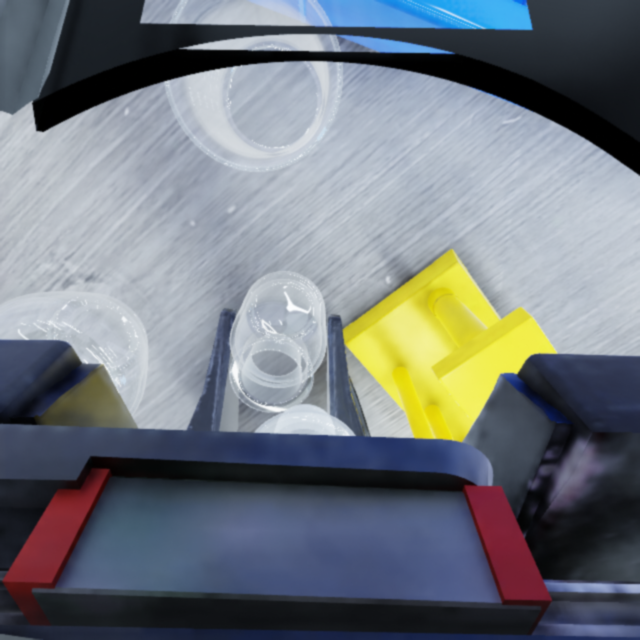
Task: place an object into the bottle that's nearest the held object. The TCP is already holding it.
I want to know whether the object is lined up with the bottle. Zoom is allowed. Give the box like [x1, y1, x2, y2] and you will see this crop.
[180, 280, 410, 510]
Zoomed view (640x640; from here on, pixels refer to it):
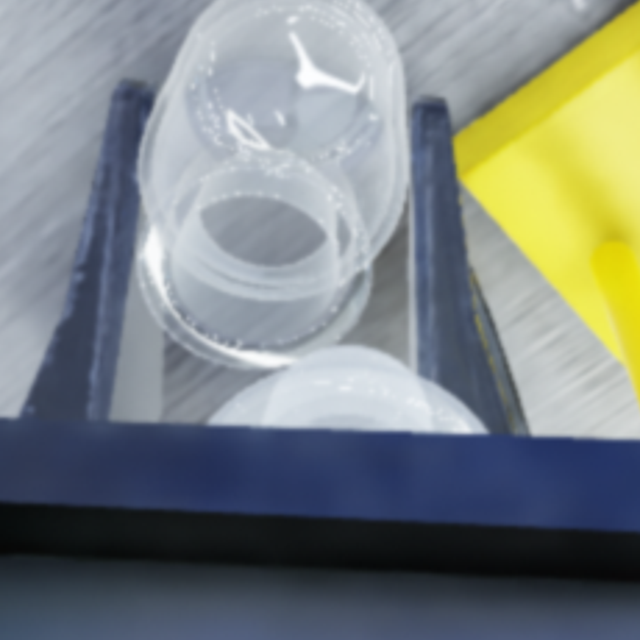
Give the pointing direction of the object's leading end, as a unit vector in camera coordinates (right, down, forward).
[-0.02, -0.30, 0.95]
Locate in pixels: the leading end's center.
(347, 417)
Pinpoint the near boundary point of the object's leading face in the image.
(357, 344)
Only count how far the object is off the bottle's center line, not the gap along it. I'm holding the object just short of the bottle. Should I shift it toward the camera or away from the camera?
I should shift it toward the camera.
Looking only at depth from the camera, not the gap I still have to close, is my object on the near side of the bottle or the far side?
It's on the far side.
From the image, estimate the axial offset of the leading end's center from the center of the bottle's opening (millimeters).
15.7 mm
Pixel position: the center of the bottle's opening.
(254, 273)
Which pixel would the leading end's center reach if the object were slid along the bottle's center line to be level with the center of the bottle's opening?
(350, 350)
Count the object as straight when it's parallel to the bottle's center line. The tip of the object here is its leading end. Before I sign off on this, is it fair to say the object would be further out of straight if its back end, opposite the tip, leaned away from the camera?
No
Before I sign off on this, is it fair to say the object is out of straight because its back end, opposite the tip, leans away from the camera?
No
